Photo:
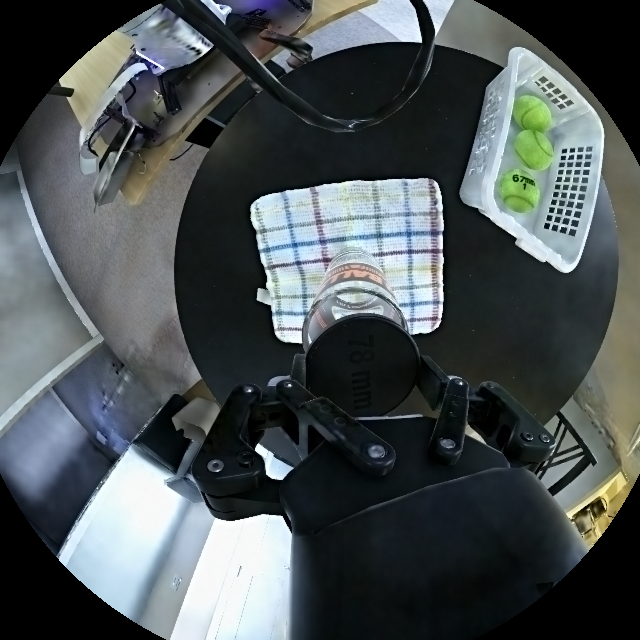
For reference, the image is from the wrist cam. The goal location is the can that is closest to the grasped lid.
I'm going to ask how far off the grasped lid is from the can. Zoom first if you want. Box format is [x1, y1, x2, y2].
[270, 240, 460, 430]
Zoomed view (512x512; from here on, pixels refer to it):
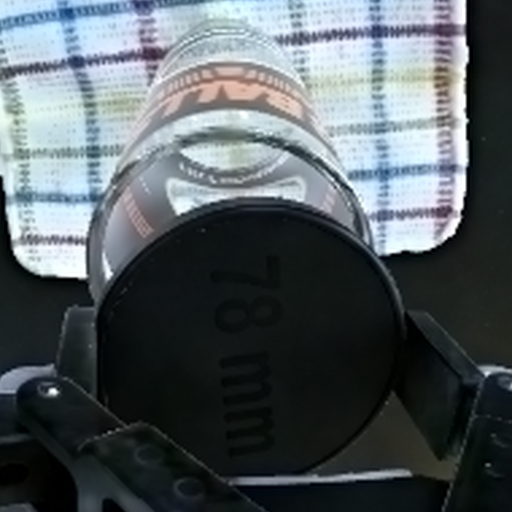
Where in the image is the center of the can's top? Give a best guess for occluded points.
(230, 270)
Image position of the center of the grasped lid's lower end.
(247, 348)
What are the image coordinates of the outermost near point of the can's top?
(223, 127)
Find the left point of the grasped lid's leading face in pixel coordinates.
(91, 360)
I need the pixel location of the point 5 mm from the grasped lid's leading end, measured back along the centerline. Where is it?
(251, 357)
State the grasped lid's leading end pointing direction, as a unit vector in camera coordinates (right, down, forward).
[-0.01, -0.26, 0.96]
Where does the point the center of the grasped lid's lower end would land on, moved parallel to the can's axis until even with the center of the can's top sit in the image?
(246, 324)
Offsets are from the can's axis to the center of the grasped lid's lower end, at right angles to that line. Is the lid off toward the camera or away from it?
away
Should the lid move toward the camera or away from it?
toward
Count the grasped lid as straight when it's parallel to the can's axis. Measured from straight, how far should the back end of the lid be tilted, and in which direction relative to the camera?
9°, away from the camera
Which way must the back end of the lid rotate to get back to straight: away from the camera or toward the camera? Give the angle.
Away from the camera, 9°
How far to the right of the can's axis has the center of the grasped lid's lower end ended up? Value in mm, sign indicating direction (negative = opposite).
4.0
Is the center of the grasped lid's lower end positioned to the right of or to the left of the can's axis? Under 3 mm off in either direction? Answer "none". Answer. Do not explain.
Right
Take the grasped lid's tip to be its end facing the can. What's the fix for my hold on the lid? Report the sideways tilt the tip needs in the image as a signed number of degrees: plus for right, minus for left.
9°
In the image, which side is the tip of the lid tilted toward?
Left
